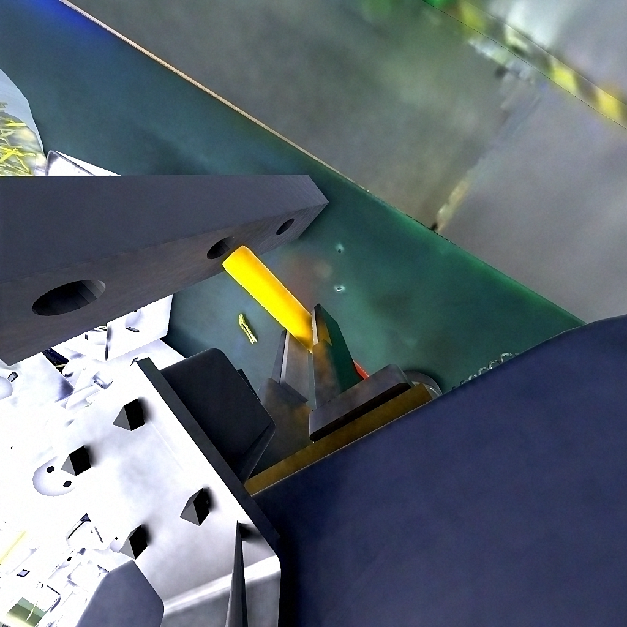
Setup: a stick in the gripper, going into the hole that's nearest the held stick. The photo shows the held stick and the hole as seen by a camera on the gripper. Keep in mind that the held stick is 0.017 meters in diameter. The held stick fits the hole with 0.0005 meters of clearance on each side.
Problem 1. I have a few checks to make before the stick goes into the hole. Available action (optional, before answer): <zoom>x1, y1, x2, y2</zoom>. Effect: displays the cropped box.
<zoom>170, 200, 310, 340</zoom>
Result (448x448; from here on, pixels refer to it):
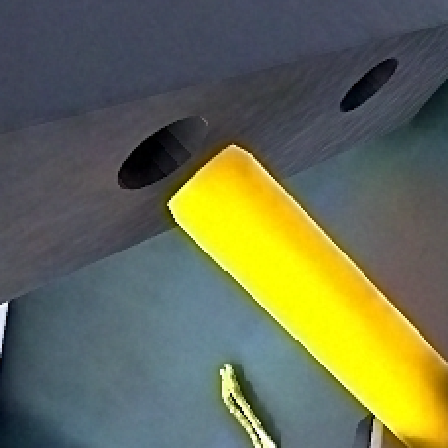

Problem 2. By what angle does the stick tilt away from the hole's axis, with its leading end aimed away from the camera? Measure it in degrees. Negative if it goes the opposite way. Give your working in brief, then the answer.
If it were straight, the stick would be seen about 72° from end-on
It's seen about 85° from end-on
Its back end leans 85 - 72 = 13° away from the camera, so its leading end points toward the camera
Final answer: -13

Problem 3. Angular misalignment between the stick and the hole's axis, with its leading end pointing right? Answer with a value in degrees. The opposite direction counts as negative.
-4
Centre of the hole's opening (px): (164, 153)
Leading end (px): (201, 175)
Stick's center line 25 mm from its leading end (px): (306, 282)
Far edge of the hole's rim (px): (177, 168)
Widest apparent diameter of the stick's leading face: 95 px
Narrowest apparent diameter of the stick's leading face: 9 px
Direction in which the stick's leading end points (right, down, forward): [-0.64, -0.69, -0.33]
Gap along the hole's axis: 6.4 mm
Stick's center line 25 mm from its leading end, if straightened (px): (298, 289)
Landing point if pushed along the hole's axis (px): (175, 145)
